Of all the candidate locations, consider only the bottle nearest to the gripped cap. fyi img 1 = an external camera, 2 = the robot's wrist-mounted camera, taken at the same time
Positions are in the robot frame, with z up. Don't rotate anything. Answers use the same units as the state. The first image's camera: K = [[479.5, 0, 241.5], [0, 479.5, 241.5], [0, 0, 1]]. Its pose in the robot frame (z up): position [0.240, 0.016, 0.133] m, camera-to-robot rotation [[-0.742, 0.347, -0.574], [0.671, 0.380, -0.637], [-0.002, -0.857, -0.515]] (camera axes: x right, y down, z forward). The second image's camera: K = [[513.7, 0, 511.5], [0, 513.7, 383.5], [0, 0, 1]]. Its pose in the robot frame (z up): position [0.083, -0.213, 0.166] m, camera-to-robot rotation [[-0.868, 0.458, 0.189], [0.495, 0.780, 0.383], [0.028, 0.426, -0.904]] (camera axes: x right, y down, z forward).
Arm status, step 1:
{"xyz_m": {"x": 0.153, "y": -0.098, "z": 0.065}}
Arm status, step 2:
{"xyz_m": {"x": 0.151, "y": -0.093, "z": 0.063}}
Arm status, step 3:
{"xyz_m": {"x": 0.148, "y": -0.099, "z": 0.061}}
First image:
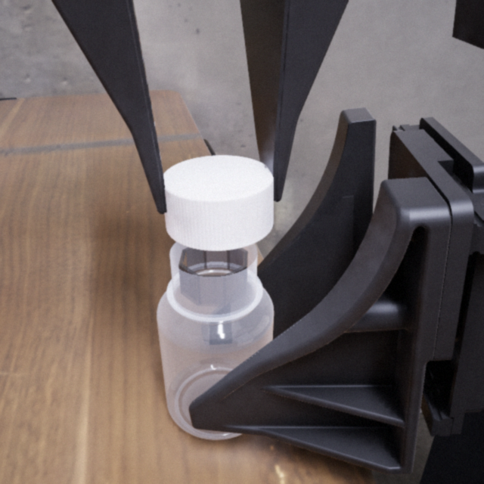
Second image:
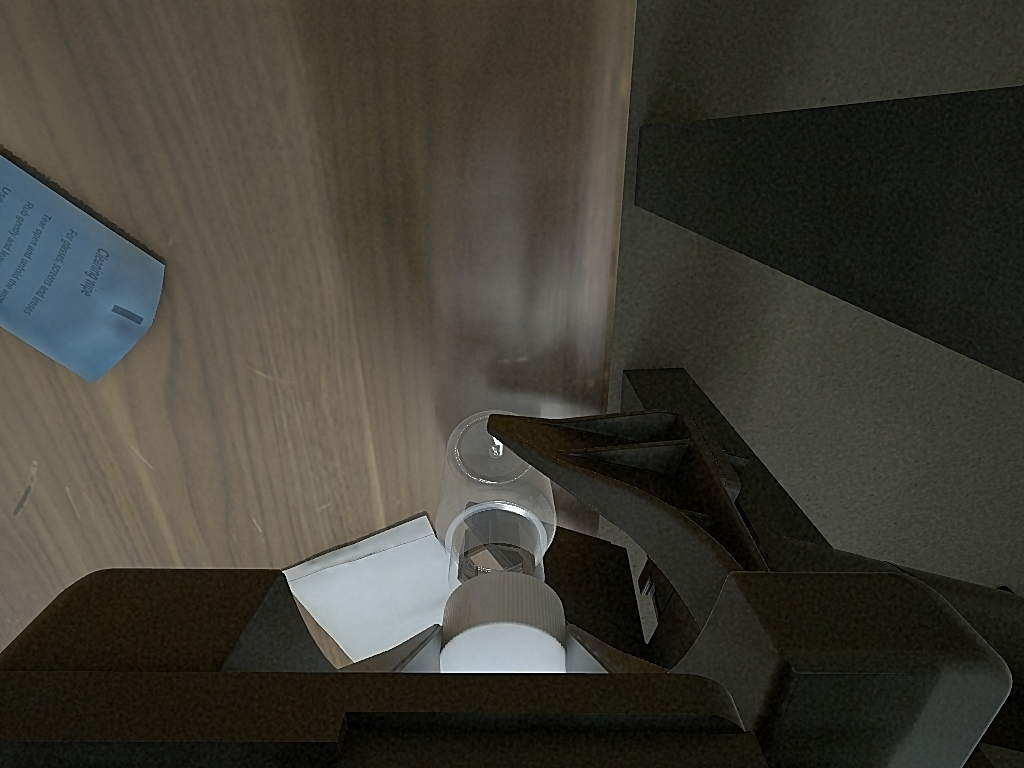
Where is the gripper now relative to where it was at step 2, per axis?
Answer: {"x": -0.003, "y": -0.006, "z": -0.002}
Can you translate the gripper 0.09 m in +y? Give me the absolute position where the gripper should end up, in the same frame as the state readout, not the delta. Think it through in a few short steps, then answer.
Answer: Now at {"x": 0.148, "y": -0.099, "z": 0.061}
Move by {"x": 0.000, "y": 0.090, "z": 0.000}
x: 0.148 + 0.000 = 0.148
y: -0.099 + 0.090 = -0.009
z: 0.061 + 0.000 = 0.061
Answer: {"x": 0.148, "y": -0.009, "z": 0.061}
